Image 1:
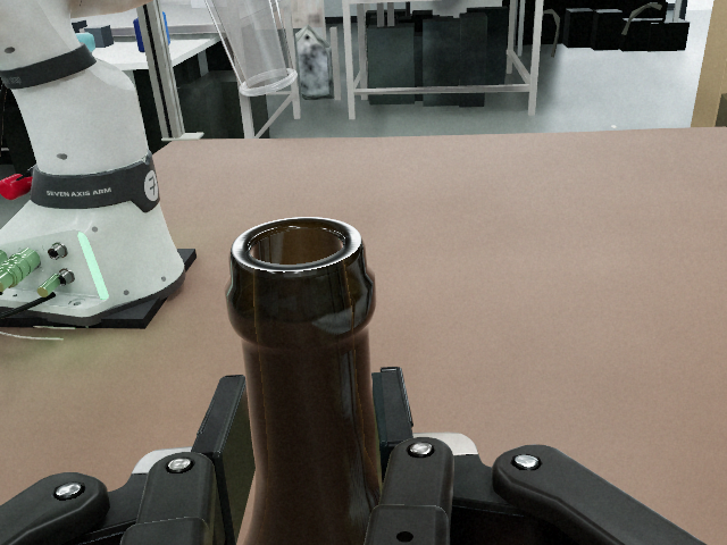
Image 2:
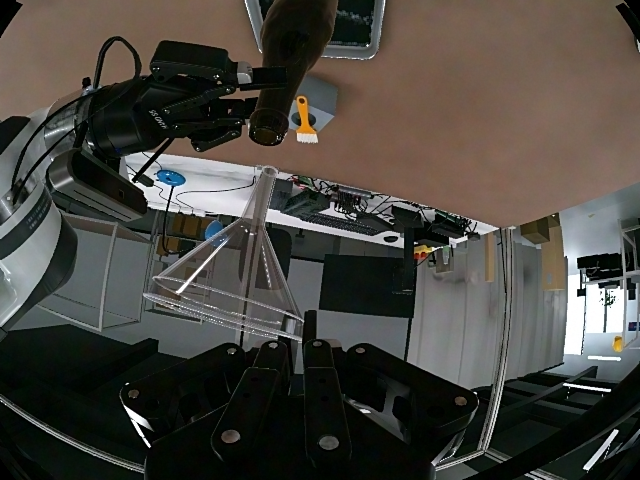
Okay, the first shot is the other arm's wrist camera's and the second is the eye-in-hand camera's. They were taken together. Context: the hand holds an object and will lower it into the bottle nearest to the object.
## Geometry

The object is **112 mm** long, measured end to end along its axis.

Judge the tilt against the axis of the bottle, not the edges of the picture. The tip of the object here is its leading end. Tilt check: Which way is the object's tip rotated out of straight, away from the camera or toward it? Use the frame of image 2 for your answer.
The tip is rotated 10° away from the camera.

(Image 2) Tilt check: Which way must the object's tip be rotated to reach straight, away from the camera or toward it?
The tip must be rotated 10° toward the camera.

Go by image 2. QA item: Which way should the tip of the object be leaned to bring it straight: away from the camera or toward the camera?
The tip should be leaned 10° toward the camera.

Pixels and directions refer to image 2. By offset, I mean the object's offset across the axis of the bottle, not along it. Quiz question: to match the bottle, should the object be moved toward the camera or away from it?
Away from it

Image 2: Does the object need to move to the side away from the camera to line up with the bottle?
Yes

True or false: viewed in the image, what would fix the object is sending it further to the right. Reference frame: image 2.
False

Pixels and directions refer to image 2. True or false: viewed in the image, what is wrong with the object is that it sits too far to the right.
True

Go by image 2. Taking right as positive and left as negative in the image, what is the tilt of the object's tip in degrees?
7°

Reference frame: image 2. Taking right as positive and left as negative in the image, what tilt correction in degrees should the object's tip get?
-7°

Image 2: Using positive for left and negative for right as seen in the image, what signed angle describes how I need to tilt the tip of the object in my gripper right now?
7°
